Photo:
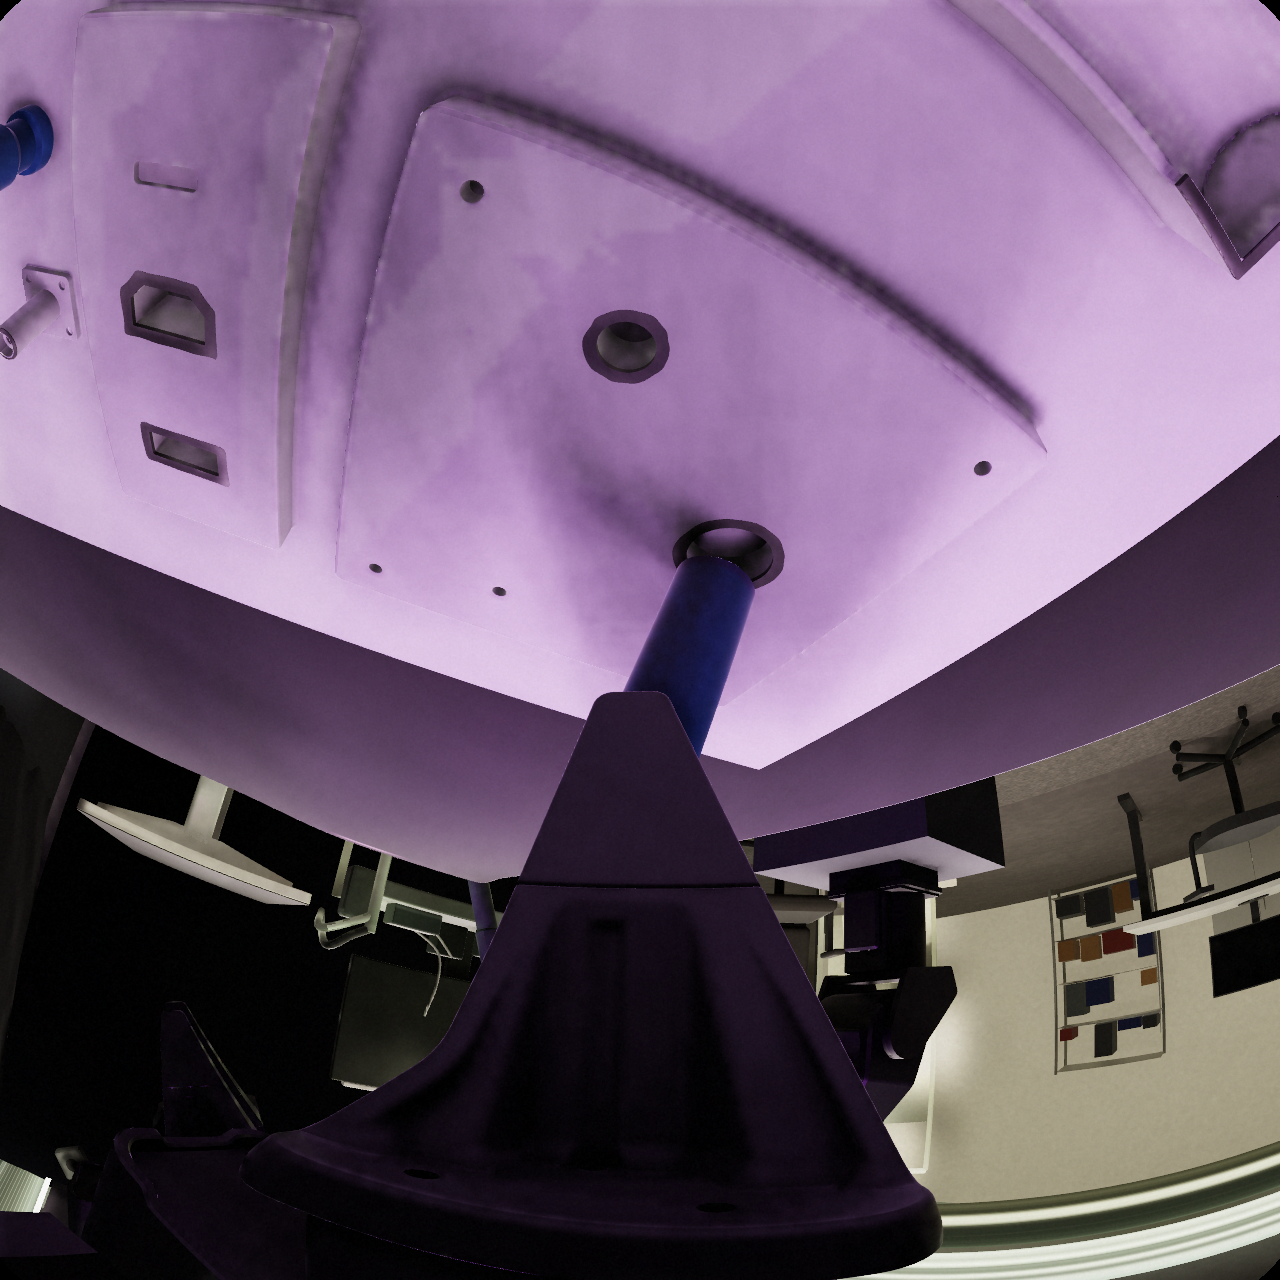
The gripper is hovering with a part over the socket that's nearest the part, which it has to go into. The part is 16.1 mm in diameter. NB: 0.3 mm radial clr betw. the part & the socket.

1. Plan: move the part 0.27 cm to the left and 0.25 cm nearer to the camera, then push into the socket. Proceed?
Not yet. That move goes the wrong way. Swing the part's tail end 14.7° to the right, pivoting on its leading end. Shift the part 0.27 cm to the right and 0.25 cm nearer to the camera. Then push it straight in.
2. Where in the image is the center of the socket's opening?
[729, 558]
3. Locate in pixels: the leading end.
[715, 583]
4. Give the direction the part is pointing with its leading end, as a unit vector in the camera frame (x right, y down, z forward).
[0.35, -0.78, 0.52]
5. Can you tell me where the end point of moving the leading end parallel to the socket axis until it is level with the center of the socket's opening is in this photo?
[716, 566]
